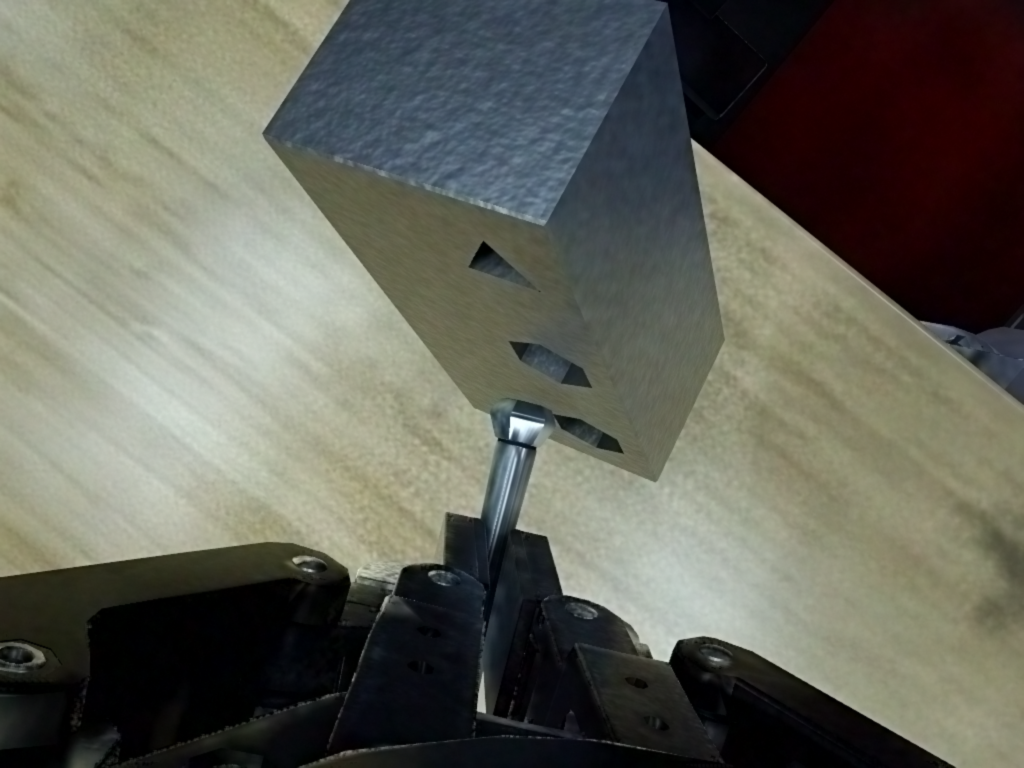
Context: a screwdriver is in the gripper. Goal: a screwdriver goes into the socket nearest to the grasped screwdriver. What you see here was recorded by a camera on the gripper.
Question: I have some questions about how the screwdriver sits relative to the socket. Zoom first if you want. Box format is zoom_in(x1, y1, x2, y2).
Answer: zoom_in(330, 260, 700, 630)
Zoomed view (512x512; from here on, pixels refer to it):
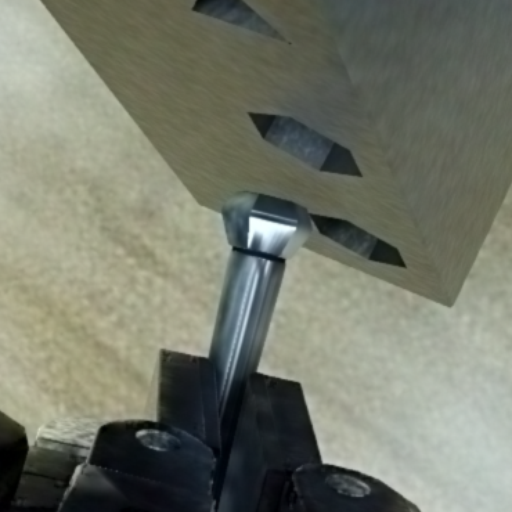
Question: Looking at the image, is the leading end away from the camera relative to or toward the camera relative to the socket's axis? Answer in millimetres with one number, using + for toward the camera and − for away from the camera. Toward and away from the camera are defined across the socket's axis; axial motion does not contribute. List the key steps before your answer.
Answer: Leading end at (272, 197), socket at (305, 144)
Gap along the axis ≈ 6.9 mm
Pushed straight in, it lands at (296, 152)
Its miss has a component of 10.6 px away from the camera
Scale that way ≈ 2.18 px/mm
Offset = 10.6 / 2.18 = 4.9 mm
So: -4.9
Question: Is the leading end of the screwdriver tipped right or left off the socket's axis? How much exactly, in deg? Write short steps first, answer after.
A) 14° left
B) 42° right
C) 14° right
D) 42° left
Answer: Leading end at (272, 197)
20 mm back along its center line: (236, 347)
If it were straight, that would be at (201, 332)
The difference has a component of 38.5 px right
At about 7.8 px/mm, that's 38.5 / 7.8 = 4.9 mm
Its tail end leans asin(4.9 / 20) = 14° that way, so its leading end points left
So: A
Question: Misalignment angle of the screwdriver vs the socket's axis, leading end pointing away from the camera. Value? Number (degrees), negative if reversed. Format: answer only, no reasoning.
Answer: -10
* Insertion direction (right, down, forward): [0.46, -0.85, 0.25]
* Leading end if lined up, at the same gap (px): (280, 191)
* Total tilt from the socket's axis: 18°
